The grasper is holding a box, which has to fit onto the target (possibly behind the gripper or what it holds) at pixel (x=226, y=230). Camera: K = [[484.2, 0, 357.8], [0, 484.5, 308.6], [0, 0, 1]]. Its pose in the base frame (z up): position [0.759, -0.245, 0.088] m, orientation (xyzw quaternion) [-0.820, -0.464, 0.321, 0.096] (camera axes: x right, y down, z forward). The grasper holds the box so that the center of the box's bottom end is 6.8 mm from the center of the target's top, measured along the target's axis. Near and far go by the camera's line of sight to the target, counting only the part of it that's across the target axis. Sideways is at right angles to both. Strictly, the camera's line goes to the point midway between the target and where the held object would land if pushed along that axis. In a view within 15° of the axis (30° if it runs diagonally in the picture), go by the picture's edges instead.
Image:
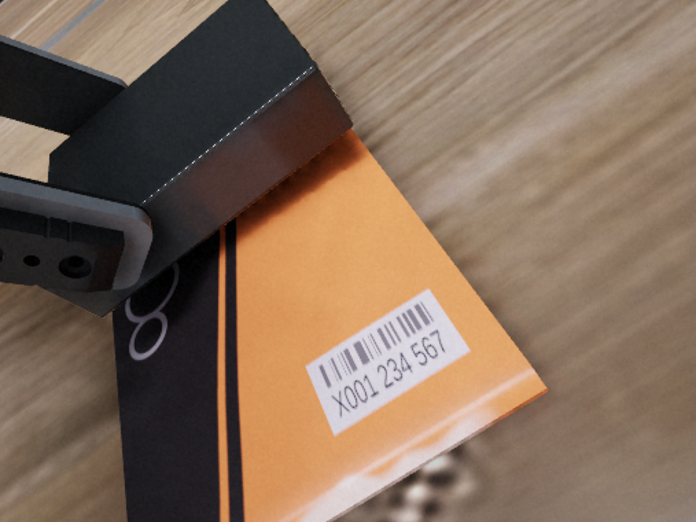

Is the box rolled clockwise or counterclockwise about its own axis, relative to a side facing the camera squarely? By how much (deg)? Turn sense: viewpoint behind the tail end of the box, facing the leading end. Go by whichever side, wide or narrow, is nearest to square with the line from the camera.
15° clockwise
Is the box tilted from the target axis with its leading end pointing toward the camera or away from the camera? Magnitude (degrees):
1° toward
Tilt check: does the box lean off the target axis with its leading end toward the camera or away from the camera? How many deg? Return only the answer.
1° toward
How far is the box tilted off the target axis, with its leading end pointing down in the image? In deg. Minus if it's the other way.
-1
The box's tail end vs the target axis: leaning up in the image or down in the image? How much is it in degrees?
1° down
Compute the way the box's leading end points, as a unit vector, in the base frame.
[0.01, 0.02, -1.00]
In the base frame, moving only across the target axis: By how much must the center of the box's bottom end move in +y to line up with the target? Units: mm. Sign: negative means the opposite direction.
-3
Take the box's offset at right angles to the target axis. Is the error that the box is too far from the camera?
Yes
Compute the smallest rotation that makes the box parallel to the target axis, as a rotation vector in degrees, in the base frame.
[-1, 1, 0]
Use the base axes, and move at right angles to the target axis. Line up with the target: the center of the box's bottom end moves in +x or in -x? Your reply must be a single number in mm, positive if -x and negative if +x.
-25
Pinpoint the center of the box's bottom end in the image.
[202, 163]
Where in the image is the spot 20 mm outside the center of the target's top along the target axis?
[175, 185]
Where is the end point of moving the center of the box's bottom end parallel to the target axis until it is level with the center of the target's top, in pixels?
[217, 178]
